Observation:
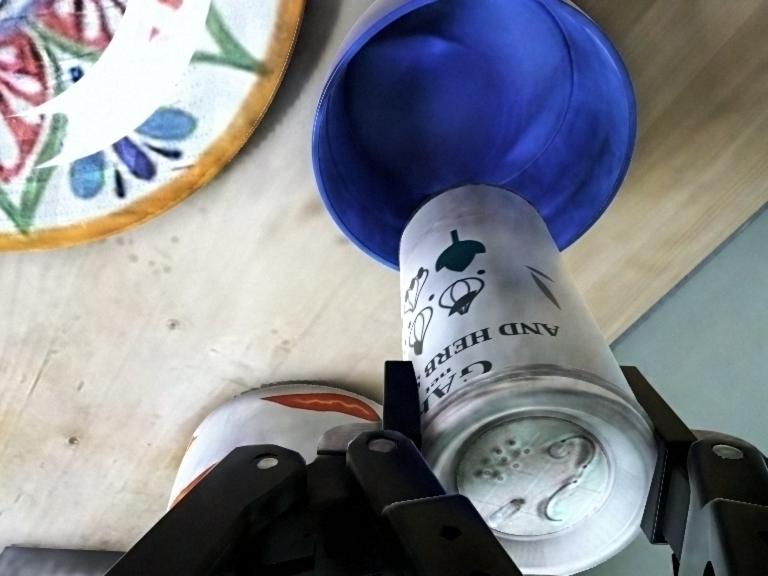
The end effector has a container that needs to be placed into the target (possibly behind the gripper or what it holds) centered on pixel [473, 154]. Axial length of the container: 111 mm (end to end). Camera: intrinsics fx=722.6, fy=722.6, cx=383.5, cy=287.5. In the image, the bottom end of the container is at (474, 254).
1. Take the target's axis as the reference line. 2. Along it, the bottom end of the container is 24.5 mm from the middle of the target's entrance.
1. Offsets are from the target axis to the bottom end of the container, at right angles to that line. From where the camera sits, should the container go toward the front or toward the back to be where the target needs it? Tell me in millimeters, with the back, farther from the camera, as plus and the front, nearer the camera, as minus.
-22.3 mm

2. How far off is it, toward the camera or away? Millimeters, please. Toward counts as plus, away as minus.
-22.3 mm

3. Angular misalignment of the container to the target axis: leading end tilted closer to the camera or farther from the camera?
farther

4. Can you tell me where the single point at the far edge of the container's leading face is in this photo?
(490, 319)

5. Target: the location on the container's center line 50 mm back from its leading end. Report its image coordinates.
(493, 333)

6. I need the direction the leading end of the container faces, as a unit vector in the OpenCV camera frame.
[0.01, -0.46, 0.89]

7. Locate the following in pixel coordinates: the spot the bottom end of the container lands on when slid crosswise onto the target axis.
(483, 191)

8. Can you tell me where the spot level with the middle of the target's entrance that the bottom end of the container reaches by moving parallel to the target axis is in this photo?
(465, 214)

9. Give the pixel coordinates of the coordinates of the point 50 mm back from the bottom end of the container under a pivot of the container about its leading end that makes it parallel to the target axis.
(496, 359)

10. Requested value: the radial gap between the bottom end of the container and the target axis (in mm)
23.4 mm
